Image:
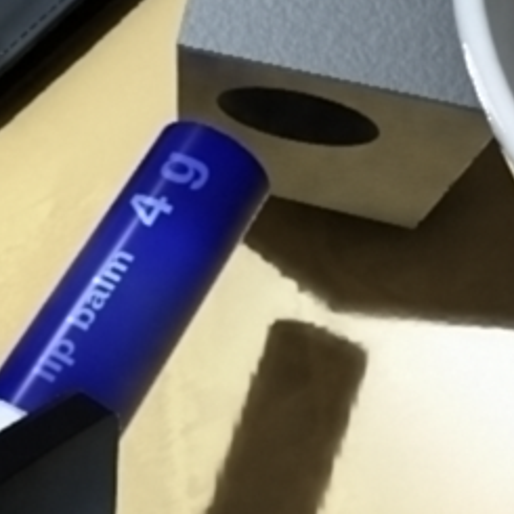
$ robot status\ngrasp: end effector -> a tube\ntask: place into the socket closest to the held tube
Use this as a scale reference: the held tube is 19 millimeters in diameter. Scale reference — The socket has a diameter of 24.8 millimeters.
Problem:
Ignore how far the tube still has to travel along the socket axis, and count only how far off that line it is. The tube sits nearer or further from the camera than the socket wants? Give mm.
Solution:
Further, 2 mm.

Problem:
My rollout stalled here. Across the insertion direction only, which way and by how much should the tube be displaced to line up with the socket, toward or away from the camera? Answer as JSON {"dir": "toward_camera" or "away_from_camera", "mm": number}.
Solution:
{"dir": "toward_camera", "mm": 2}

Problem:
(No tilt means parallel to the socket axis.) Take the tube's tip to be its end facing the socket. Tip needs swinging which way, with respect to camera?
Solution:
Toward the camera.

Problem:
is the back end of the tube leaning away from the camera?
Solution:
no

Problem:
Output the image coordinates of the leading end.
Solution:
(215, 161)

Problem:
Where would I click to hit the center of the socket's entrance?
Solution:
(296, 117)

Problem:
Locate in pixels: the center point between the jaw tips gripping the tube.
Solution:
(31, 420)

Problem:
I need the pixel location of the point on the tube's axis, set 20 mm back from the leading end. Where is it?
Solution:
(152, 259)

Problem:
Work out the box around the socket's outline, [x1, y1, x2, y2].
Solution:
[216, 86, 379, 146]

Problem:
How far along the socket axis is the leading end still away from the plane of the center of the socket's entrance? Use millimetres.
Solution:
9 mm

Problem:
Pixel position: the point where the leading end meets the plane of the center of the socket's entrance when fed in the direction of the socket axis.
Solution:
(228, 106)
